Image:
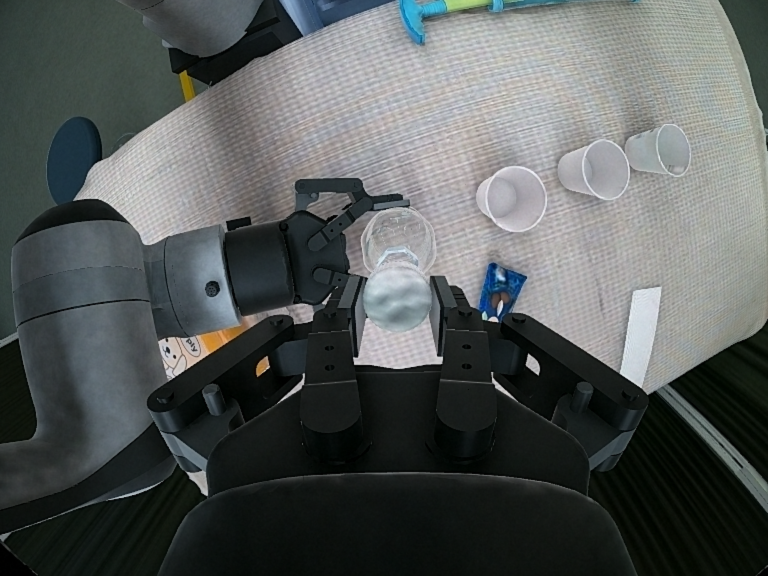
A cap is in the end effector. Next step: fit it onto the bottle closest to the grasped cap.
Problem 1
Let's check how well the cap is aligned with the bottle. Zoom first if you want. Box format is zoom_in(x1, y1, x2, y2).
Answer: zoom_in(330, 230, 440, 340)
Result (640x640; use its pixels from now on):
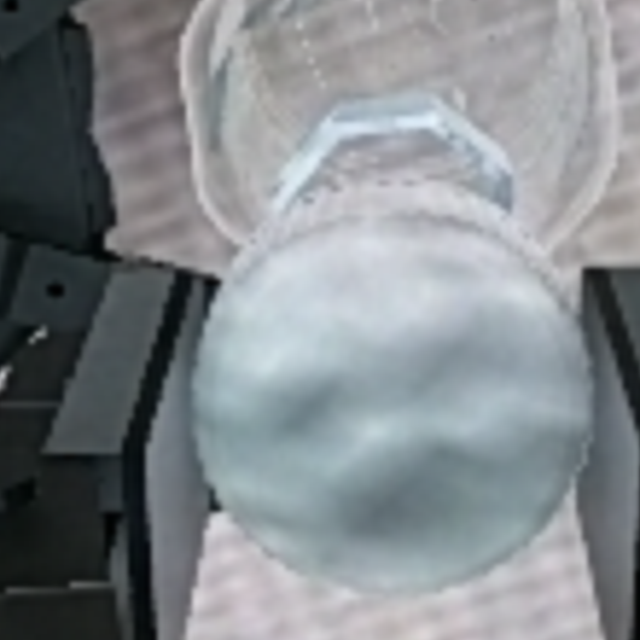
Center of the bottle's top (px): (396, 236)
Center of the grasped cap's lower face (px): (392, 355)
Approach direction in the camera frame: [0.05, -0.27, 0.96]
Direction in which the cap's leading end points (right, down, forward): [0.04, -0.25, 0.97]
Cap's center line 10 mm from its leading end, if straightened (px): (390, 391)
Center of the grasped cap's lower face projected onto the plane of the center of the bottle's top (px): (395, 263)
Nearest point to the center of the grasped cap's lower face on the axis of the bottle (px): (392, 324)
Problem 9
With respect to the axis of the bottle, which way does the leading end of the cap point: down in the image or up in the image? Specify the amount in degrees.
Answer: Down, 1 degree
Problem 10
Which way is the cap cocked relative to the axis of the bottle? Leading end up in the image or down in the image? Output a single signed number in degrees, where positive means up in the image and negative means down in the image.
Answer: -1
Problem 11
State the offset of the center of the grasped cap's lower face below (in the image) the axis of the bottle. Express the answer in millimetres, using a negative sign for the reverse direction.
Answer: +2.8
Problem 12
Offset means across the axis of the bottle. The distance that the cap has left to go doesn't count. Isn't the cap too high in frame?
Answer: No
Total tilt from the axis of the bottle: 1 degree
